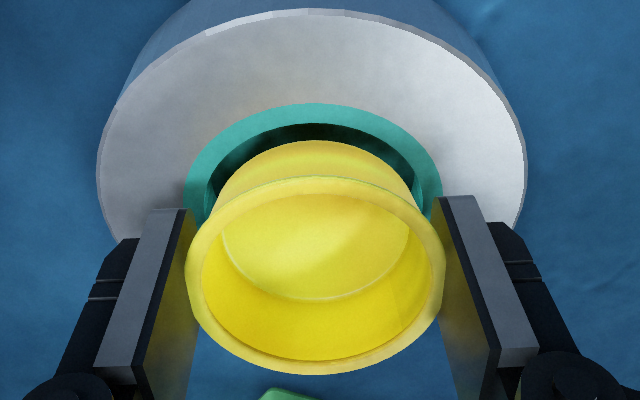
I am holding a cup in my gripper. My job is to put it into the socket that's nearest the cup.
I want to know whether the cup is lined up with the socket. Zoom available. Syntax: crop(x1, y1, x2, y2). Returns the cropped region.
crop(90, 0, 470, 380)
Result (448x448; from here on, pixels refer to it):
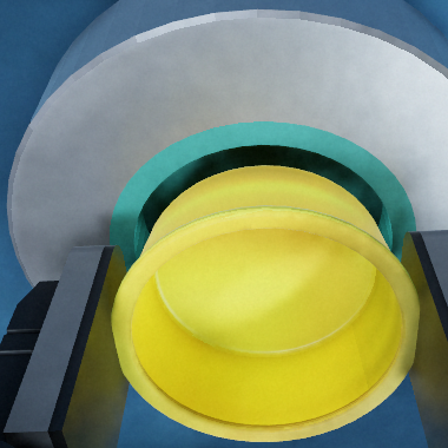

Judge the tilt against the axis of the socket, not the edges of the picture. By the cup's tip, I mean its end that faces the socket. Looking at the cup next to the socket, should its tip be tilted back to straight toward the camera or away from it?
Its tip should be tilted back toward the camera.

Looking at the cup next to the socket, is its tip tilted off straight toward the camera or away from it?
Its tip is tilted off away from the camera.

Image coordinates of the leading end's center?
(265, 267)

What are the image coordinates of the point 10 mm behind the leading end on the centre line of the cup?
(266, 304)

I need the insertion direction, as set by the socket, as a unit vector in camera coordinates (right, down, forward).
[-0.02, -0.67, 0.75]

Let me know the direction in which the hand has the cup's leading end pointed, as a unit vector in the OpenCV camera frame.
[-0.02, -0.56, 0.83]

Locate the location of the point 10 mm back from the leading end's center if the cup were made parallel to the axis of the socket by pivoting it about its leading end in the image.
(266, 310)

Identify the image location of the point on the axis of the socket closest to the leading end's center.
(264, 268)

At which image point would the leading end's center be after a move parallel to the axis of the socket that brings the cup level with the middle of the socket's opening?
(265, 251)
